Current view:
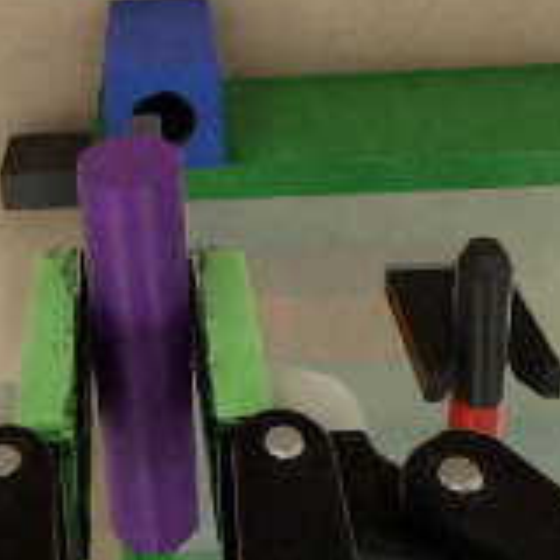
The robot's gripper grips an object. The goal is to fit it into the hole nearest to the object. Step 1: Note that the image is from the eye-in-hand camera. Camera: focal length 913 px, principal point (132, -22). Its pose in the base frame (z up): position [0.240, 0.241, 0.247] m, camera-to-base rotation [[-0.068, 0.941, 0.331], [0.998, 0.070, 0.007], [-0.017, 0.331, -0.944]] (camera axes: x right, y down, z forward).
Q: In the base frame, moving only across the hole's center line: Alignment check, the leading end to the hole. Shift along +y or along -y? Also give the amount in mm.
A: 4.9 mm +y
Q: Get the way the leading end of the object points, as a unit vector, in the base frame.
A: [0.01, 0.00, -1.00]
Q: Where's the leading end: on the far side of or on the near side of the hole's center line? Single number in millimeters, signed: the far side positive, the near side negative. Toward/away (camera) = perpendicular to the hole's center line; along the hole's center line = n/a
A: -2.7
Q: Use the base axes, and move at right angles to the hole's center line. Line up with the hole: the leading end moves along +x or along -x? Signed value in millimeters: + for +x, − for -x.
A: 2.3
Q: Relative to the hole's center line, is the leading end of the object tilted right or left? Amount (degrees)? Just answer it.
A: 0.2° left
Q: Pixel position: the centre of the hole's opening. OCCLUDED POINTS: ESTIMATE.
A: (163, 121)
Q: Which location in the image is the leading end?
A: (143, 126)
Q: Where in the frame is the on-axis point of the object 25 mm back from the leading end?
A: (143, 183)
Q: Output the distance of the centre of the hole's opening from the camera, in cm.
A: 22.4 cm
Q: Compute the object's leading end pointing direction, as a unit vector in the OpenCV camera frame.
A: [0.01, -0.32, 0.95]
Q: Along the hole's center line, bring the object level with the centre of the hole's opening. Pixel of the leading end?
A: (144, 111)
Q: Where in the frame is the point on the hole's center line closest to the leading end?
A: (163, 136)
